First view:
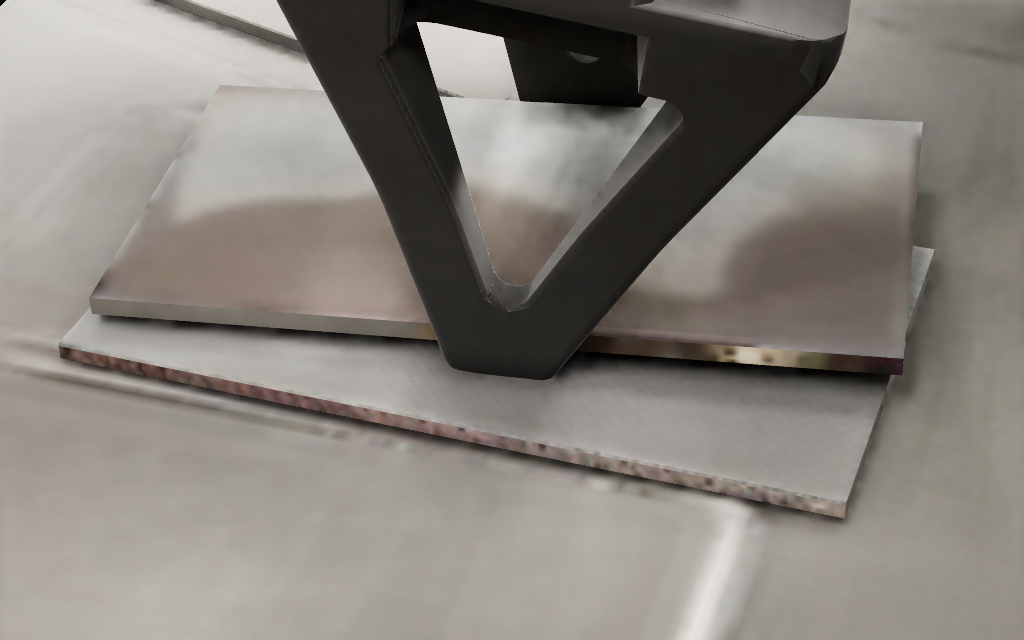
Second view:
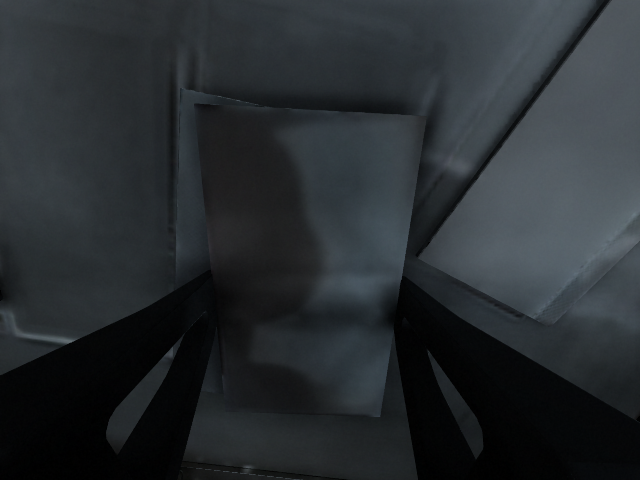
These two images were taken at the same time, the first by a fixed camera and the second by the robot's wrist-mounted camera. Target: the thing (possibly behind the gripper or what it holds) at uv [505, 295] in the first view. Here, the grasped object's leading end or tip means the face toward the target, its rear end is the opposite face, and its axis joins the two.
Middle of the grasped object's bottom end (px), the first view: x=526, y=221
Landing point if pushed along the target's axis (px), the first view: x=526, y=235
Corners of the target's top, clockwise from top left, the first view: x=241, y=132, x=938, y=247, x=848, y=506, x=54, y=345
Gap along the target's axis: 3 mm
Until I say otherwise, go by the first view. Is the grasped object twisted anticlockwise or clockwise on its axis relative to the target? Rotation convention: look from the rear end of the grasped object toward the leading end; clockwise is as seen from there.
Anticlockwise
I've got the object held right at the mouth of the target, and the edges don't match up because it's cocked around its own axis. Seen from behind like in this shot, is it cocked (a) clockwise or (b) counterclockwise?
b
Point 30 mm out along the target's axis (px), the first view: x=498, y=117
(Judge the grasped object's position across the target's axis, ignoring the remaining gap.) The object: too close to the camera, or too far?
Too far
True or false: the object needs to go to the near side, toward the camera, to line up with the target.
True
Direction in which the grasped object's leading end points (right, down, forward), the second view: [0.00, -0.40, 0.92]
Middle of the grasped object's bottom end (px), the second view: x=307, y=289
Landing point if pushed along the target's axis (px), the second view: x=307, y=285
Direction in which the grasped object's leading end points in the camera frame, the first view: [0.04, 0.81, 0.58]
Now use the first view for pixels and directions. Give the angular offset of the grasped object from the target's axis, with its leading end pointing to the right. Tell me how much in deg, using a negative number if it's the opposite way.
1
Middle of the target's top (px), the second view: x=262, y=282
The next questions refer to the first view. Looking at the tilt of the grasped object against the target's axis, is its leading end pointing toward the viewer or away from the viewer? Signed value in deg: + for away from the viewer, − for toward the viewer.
0
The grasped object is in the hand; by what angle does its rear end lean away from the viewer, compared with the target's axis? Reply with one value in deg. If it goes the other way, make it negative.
0
